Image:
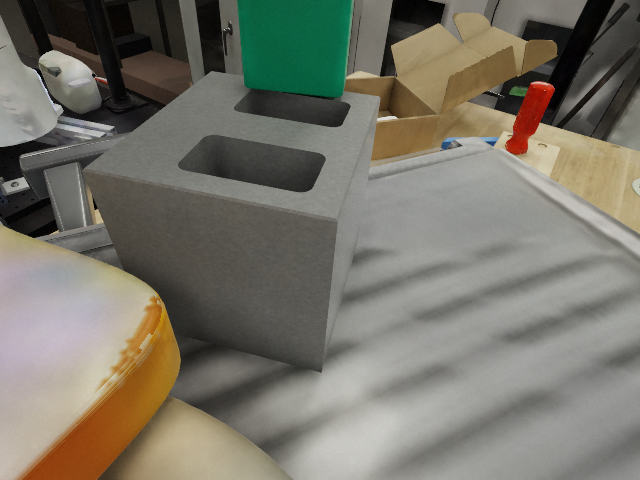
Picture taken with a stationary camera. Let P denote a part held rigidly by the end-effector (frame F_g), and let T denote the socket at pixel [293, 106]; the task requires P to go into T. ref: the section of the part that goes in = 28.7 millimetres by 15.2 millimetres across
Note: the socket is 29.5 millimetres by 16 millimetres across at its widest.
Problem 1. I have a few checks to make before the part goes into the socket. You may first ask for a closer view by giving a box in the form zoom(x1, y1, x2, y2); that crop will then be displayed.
zoom(210, 0, 450, 240)
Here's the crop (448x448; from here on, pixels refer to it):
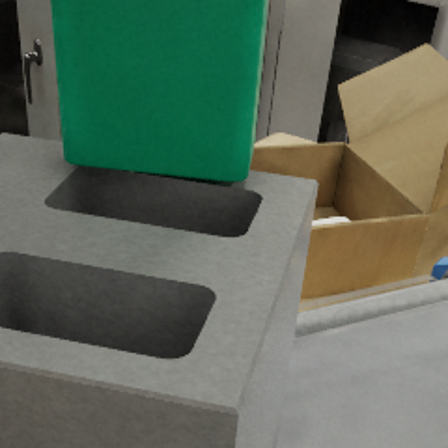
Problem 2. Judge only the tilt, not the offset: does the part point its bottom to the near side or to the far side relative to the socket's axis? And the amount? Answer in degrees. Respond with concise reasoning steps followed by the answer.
If it were straight, the part would be seen about 69° from end-on
It's seen about 67° from end-on
Its tail end leans 69 - 67 = 2° to the near side, so its bottom points to the far side
=> far side, 2°
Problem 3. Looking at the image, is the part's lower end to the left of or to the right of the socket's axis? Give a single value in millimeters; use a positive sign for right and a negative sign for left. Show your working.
Bottom at (161, 154), socket at (155, 199)
Gap along the axis ≈ 0.9 mm
Pushed straight in, it lands at (161, 159)
Its miss has a component of 5.3 px right
Scale that way ≈ 6.58 px/mm
Offset = 5.3 / 6.58 = 0.8 mm
=> 0.8
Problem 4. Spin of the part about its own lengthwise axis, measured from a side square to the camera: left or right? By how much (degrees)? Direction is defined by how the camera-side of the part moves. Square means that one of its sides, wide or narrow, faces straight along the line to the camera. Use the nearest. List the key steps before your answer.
Across its bottom, its midline runs from (72, 144) to (251, 163)
Square to the camera, that would run from (70, 151) to (251, 157)
So it's rolled about 10° left
=> left, 10°
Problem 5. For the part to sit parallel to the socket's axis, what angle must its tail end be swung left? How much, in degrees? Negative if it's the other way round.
0
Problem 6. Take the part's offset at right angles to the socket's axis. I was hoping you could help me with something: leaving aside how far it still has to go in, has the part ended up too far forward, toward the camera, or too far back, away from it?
back
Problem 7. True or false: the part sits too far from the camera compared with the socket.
True
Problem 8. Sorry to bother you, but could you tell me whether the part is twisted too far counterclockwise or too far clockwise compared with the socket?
Counterclockwise
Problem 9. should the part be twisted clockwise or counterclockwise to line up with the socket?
clockwise
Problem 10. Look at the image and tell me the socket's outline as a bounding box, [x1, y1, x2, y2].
[37, 163, 265, 240]
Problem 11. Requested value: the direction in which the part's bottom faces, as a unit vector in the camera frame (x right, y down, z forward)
[-0.05, 0.71, 0.71]
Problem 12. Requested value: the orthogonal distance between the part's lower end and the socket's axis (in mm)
14.7 mm
